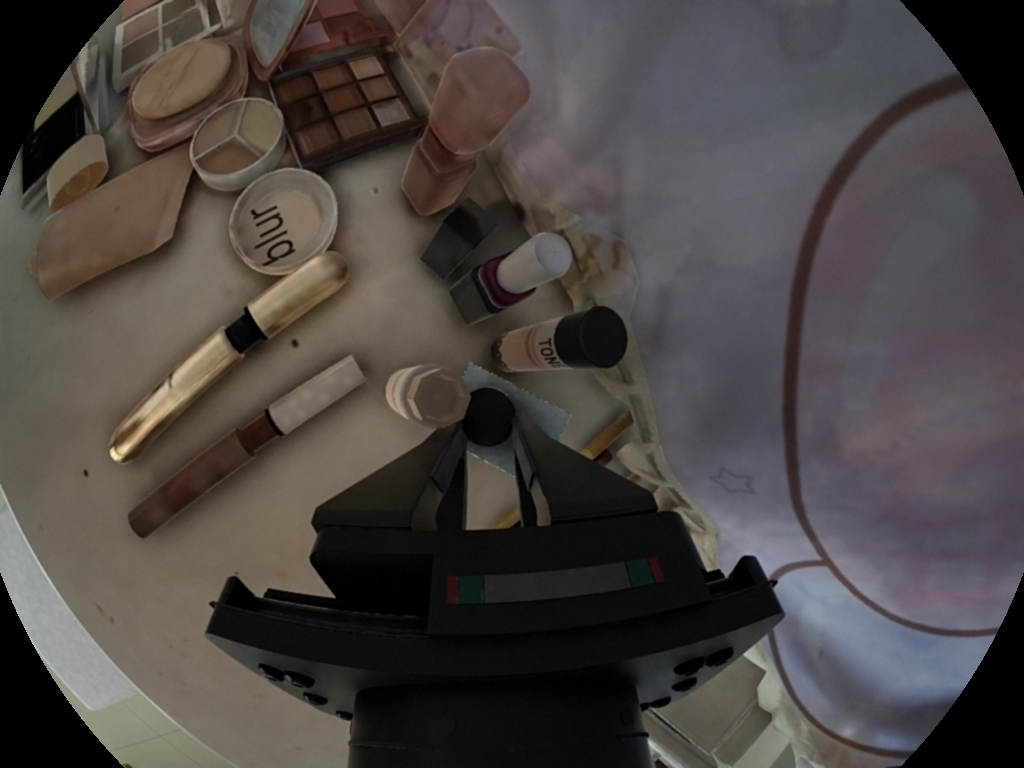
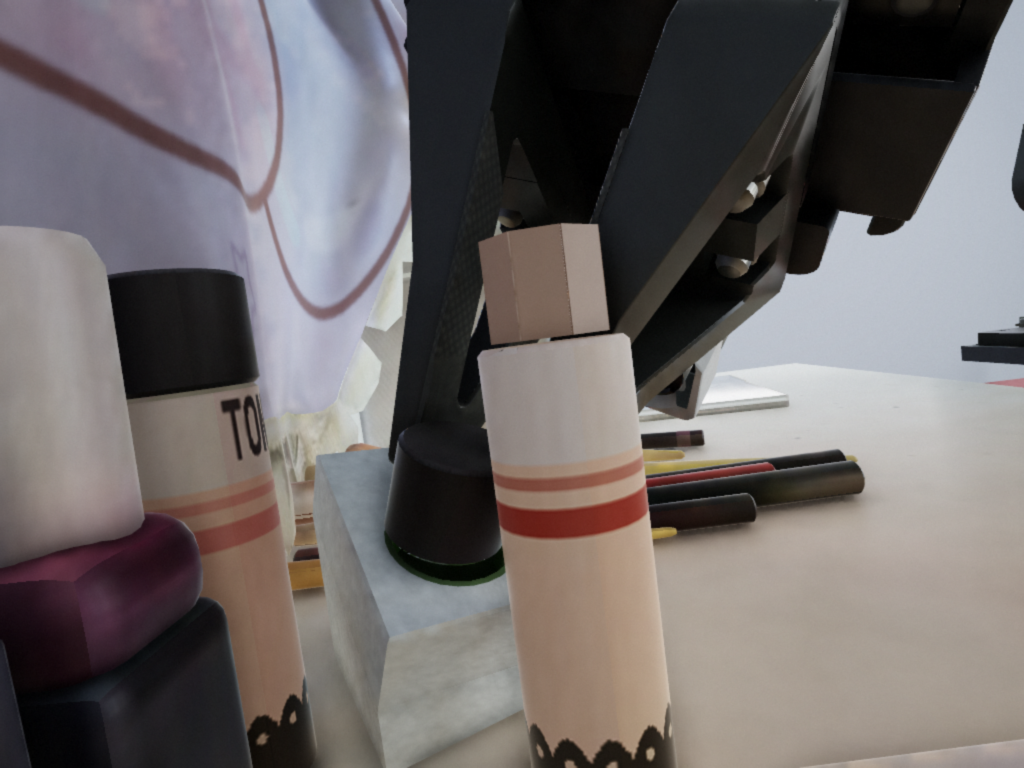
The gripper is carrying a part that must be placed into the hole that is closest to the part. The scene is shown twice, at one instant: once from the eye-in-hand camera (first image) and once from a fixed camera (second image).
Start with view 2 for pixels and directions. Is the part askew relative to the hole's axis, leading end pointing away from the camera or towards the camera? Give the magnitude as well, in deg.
Towards, 8°
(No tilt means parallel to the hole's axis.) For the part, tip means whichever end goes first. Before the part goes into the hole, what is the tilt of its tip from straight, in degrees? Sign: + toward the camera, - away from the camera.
+8°
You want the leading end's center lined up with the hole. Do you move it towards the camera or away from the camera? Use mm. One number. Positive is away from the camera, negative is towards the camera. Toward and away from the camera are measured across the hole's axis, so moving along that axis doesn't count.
1.6
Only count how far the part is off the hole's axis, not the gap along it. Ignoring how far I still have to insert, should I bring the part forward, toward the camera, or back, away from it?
I should bring it back.
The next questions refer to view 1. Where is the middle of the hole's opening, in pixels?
(487, 417)
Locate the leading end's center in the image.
(488, 411)
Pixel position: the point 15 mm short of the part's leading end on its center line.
(486, 415)
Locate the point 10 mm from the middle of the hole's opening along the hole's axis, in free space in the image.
(484, 416)
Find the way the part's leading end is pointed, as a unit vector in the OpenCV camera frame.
[-0.03, -0.01, 1.00]
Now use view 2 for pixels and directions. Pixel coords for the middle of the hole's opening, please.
(452, 535)
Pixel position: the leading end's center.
(443, 531)
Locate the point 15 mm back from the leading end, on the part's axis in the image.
(460, 449)
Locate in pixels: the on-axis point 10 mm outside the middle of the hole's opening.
(462, 487)
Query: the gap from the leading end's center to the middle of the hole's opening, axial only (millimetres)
1.8 mm
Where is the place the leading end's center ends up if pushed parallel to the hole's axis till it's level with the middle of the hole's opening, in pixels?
(442, 540)
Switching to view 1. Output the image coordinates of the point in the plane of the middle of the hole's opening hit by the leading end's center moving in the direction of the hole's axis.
(488, 412)
